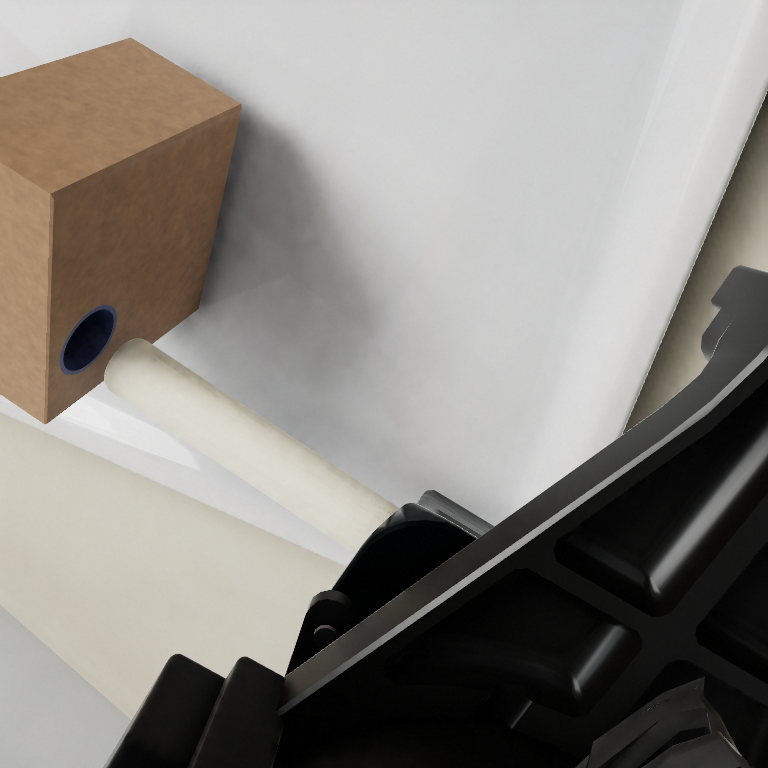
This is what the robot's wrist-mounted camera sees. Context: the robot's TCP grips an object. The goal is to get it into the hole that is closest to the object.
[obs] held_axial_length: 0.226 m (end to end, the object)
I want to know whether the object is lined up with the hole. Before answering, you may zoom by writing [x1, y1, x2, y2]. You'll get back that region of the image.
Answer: [0, 180, 350, 530]
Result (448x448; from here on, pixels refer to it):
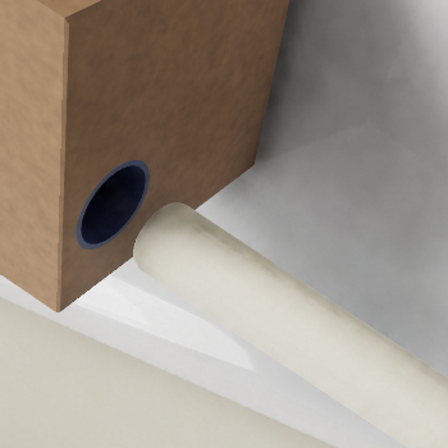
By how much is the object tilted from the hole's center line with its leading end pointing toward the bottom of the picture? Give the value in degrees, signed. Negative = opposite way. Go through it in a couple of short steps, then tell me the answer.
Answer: Leading end at (152, 229)
50 mm back along its center line: (385, 384)
If it were straight, that would be at (384, 382)
The difference has a component of 0.4 px toward the bottom of the picture
At about 5.81 px/mm, that's 0.4 / 5.81 = 0.1 mm
Its rear end leans asin(0.1 / 50) = 0° that way
So: 0
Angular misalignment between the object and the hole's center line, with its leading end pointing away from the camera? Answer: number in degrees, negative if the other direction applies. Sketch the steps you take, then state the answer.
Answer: If it were straight, the object would be seen about 66° from end-on
It's seen about 71° from end-on
Its rear end leans 71 - 66 = 5° further from the camera, so its leading end points nearer to the camera
So: -5
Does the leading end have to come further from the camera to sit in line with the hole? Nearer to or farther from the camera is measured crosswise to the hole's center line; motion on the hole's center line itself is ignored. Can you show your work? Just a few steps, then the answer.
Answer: Leading end at (152, 229), hole at (114, 205)
Gap along the axis ≈ 6.0 mm
Pushed straight in, it lands at (125, 212)
Its miss has a component of 13.5 px further from the camera
Scale that way ≈ 2.59 px/mm
Offset = 13.5 / 2.59 = 5.2 mm
So: No
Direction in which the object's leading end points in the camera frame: [-0.84, -0.55, 0.04]
